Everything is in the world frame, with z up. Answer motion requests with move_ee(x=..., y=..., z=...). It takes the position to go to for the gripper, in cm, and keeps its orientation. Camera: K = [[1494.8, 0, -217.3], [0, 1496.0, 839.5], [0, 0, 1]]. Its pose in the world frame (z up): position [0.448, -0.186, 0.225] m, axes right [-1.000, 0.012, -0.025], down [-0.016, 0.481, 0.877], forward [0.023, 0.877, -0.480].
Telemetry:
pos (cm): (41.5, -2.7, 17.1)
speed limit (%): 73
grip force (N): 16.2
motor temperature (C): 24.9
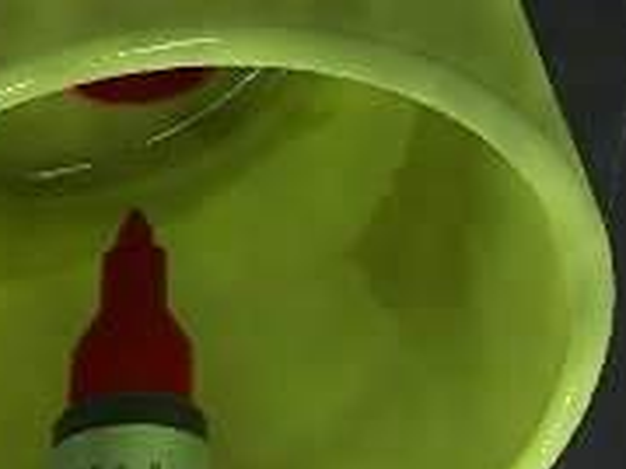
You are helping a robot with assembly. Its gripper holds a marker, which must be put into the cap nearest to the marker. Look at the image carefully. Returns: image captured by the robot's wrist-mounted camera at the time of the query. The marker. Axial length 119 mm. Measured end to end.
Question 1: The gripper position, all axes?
(41.5, -2.7, 17.1)
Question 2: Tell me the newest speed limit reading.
73%
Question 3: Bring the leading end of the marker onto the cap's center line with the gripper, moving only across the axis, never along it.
move_ee(x=41.6, y=-3.1, z=17.3)
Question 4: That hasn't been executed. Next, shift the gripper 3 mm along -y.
move_ee(x=41.5, y=-3.0, z=17.1)
